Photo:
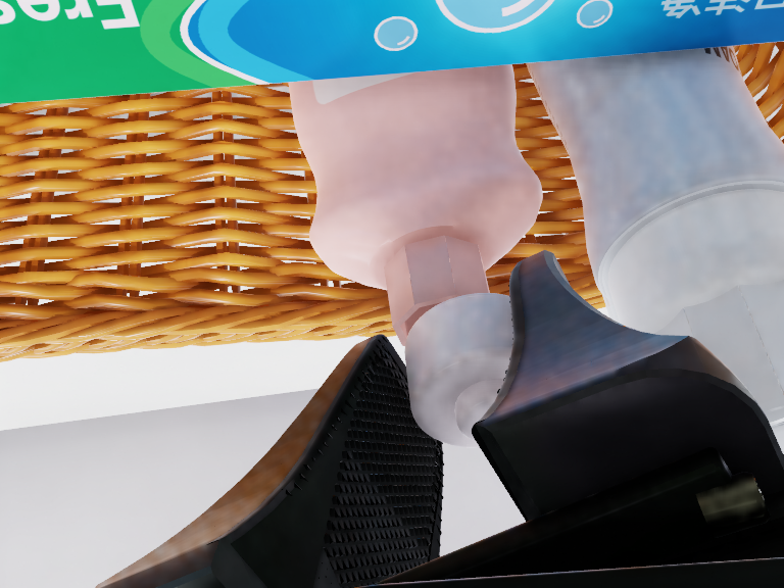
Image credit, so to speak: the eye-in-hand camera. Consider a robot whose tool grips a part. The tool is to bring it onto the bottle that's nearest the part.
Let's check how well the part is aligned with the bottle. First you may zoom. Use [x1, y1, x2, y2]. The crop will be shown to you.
[300, 170, 580, 450]
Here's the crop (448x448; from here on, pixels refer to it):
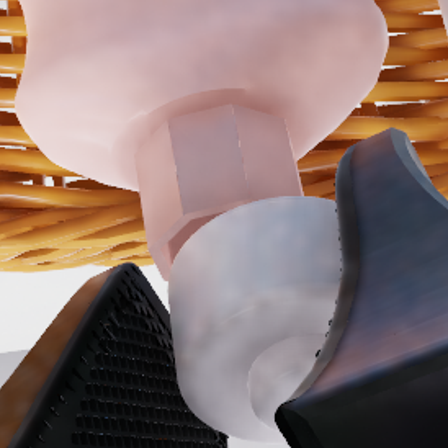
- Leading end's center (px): (280, 273)
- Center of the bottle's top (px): (231, 247)
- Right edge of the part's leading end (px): (393, 252)
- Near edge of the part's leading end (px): (266, 192)
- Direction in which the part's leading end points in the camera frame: [-0.07, -0.69, 0.72]
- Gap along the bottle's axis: 8.3 mm
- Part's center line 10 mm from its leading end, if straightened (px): (296, 353)
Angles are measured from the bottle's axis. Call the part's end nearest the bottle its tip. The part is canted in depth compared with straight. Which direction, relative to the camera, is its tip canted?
Away from the camera
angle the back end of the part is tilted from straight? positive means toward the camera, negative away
+13°
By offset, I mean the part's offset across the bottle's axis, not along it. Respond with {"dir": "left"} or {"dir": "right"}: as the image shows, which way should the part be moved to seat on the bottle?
{"dir": "left"}
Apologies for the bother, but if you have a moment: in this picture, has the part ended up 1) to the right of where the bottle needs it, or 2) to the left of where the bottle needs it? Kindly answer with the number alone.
1
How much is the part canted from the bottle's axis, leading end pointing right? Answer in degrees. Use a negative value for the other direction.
+1
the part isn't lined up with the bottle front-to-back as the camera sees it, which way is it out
forward, toward the camera
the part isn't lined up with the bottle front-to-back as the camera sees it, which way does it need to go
back, away from the camera
